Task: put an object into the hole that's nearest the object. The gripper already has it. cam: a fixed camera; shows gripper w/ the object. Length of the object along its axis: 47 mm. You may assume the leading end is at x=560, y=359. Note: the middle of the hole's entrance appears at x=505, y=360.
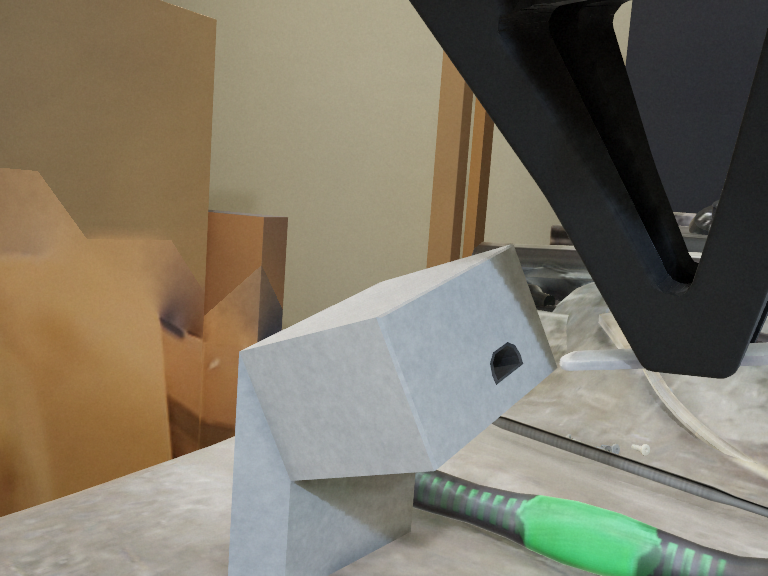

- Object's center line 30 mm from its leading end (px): x=730, y=353
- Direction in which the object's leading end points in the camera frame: [-0.76, 0.09, 0.64]
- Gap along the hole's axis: 11 mm
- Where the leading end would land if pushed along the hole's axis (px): x=513, y=367
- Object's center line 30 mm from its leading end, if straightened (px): x=723, y=332

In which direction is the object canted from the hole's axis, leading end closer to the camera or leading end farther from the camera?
Closer

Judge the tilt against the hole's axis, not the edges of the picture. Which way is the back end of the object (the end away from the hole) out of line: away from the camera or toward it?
Away from the camera

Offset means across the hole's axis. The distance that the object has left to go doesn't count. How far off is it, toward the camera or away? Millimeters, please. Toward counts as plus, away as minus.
-2 mm

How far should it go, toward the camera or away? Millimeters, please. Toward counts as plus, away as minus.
+2 mm
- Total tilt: 7 degrees
